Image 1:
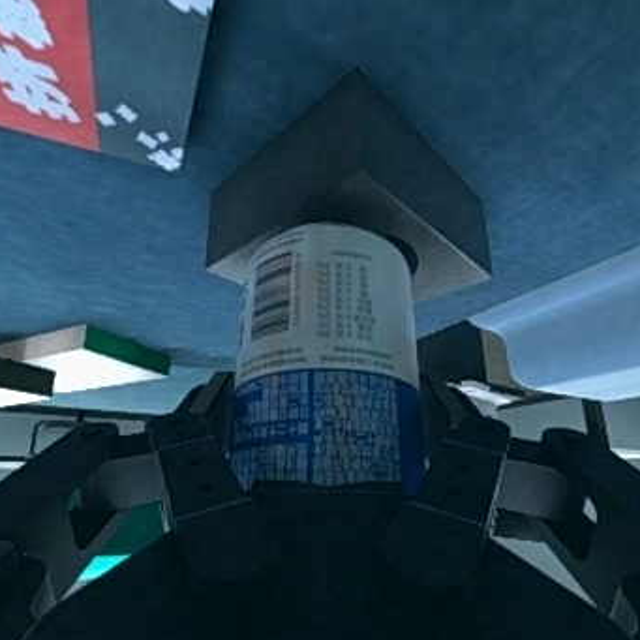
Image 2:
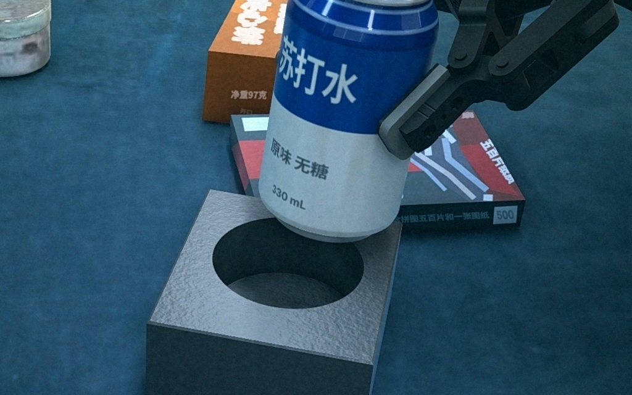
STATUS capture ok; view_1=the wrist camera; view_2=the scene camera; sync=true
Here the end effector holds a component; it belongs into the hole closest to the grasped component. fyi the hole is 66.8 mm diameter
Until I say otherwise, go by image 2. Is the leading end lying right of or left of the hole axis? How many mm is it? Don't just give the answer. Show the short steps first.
Leading end at (325, 214), hole at (288, 260)
Gap along the axis ≈ 10.6 mm
Pushed straight in, it lands at (323, 233)
Its miss has a component of 31.8 px right
Scale that way ≈ 2.23 px/mm
Offset = 31.8 / 2.23 = 14.3 mm
So: 14.3 mm right

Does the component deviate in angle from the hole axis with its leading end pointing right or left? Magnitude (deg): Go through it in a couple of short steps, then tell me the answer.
Leading end at (325, 214)
50 mm back along its center line: (344, 115)
If it were straight, that would be at (336, 118)
The difference has a component of 7.7 px right
At about 2.33 px/mm, that's 7.7 / 2.33 = 3.3 mm
Its back end leans asin(3.3 / 50) = 4° that way, so its leading end points left
So: 4° left

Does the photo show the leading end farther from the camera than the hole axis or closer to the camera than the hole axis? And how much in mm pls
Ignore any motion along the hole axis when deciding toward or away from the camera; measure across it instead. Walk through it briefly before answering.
Image 2: leading end at (325, 214), hole at (288, 260)
Image 1: leading end at (326, 262), hole at (345, 270)
Let g be the gap along the axis, d the offset away from image 2's camera, and s the offset to the right in image 2
s ≈ 14.2 mm
In image 2 it looks 22.4 mm out along the axis: 0.8 g + 0.59 d - 0.01 s = 22.4
In image 1 it looks -3.4 mm out along the axis: 0.88 g - 0.33 d - 0.35 s = -3.4
Solving: g = 10.7 mm, d = 23.7 mm
So: 23.7 mm farther

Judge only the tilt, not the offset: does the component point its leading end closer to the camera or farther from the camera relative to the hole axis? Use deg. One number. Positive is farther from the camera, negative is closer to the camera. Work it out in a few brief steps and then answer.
If it were straight, the component would be seen about 56° from end-on
It's seen about 60° from end-on
Its back end leans 60 - 56 = 4° farther from the camera, so its leading end points closer to the camera
So: -4
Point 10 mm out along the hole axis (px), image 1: (345, 289)
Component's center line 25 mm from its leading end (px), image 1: (326, 317)
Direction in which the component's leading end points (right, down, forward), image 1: [0.02, -0.93, 0.38]
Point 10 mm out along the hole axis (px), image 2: (290, 242)
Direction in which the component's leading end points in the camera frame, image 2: [-0.16, 0.86, 0.49]
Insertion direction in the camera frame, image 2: [-0.09, 0.83, 0.55]
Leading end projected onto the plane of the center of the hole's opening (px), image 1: (326, 239)
